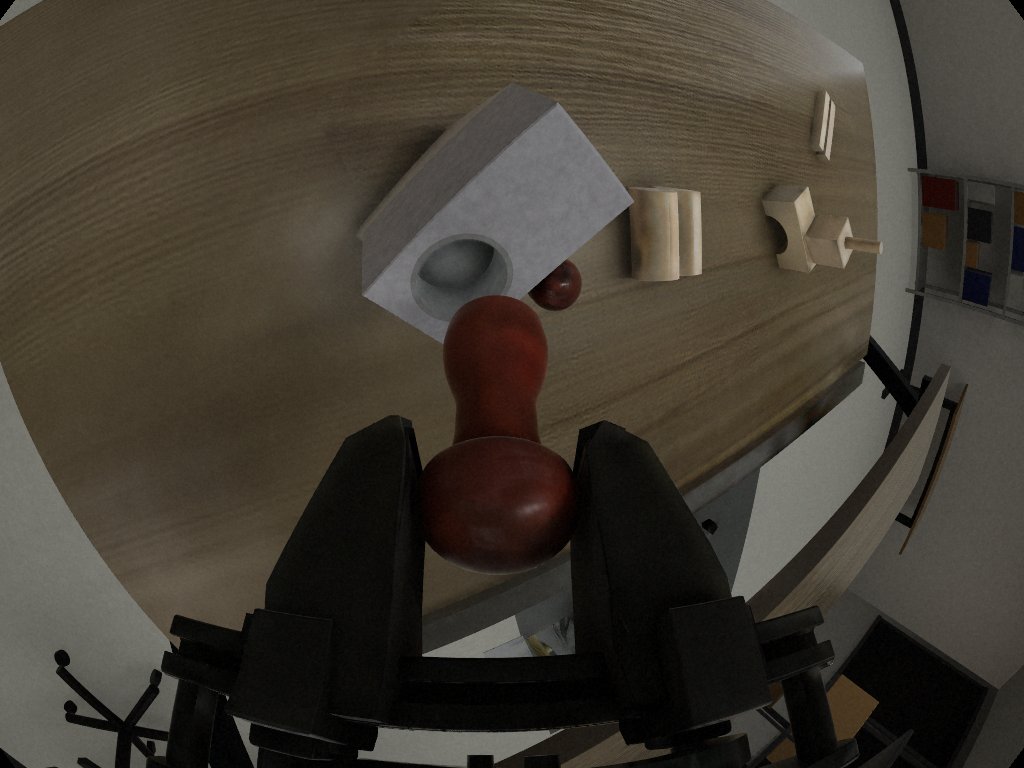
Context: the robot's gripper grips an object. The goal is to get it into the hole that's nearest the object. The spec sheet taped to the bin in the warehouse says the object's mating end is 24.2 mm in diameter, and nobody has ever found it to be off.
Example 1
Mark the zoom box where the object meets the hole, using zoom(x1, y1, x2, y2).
zoom(310, 240, 780, 710)
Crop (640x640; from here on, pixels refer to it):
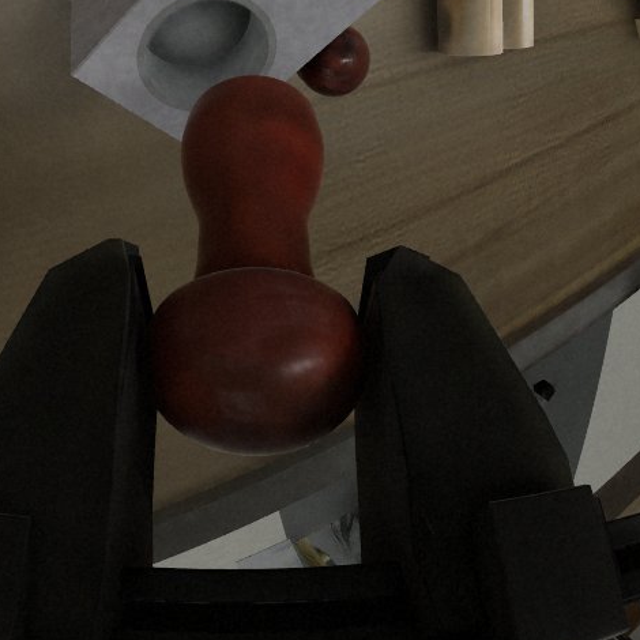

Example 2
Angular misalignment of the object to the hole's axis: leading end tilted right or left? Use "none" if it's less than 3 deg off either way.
Right

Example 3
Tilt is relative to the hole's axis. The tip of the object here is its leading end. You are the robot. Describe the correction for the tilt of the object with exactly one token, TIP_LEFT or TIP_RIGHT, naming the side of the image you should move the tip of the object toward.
TIP_LEFT

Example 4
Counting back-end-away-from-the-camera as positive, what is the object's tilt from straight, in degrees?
-6 degrees

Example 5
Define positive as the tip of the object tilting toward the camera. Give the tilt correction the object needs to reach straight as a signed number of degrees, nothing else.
6

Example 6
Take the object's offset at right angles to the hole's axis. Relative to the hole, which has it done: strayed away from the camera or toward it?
away

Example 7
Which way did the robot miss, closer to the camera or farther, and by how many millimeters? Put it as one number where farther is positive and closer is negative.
+2.8 mm

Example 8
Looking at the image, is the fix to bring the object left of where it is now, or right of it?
The fix is to bring it left.
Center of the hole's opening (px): (207, 55)
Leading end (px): (252, 128)
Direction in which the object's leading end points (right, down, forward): [-0.03, -0.69, 0.72]

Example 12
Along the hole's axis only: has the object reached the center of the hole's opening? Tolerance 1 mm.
No
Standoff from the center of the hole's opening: 22.8 mm
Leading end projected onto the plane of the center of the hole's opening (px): (226, 60)
